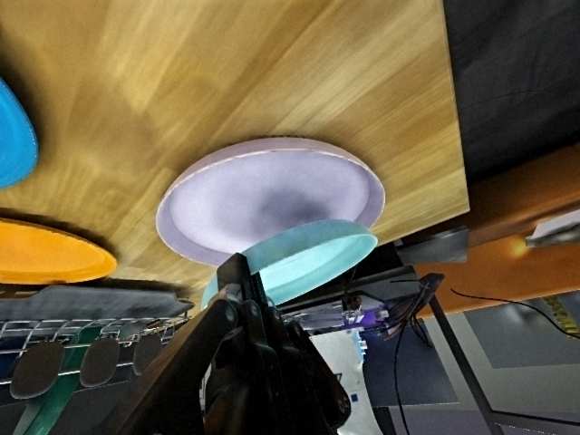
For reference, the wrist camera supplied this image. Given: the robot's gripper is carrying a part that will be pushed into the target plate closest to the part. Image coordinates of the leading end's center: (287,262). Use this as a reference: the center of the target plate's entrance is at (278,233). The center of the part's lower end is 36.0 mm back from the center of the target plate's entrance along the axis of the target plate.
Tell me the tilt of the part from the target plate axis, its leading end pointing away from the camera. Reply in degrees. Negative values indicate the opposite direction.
-1.8
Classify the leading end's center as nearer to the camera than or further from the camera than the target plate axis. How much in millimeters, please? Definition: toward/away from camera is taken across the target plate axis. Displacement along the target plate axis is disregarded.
Hard to tell from this view: probably between 6.0 mm nearer and 6.0 mm further. A closer look or another angle would help.
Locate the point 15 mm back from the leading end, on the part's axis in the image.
(293,275)
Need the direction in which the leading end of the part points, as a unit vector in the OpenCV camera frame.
[-0.38, -0.80, 0.46]
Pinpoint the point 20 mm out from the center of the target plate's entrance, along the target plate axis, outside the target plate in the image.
(280,249)
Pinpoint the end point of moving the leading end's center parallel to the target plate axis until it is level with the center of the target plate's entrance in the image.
(283,233)
